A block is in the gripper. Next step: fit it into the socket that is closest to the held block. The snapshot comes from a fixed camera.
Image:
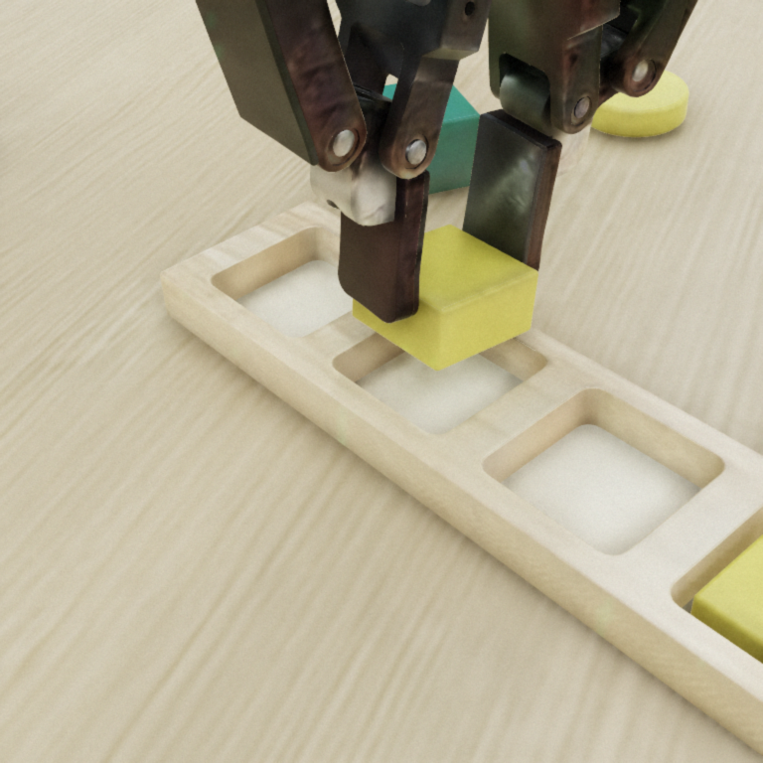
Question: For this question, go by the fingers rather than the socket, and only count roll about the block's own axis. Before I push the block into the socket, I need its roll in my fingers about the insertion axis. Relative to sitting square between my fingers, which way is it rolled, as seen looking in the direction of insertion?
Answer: Counterclockwise

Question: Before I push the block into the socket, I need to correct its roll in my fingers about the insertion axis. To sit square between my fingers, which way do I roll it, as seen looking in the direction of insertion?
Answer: Clockwise

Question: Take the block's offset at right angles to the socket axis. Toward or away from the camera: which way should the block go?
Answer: Toward the camera

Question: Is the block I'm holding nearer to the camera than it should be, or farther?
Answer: It's farther than it should be.

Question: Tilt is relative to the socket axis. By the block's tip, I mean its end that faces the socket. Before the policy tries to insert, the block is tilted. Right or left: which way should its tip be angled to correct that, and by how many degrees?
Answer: Right, 5 degrees

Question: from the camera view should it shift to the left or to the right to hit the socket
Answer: to the left

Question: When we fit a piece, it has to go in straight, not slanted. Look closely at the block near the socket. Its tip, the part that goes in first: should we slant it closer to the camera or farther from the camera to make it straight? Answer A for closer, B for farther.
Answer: B

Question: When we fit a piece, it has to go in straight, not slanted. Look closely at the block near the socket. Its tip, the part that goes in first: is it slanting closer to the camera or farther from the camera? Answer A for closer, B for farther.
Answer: A

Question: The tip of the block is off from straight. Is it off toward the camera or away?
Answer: toward
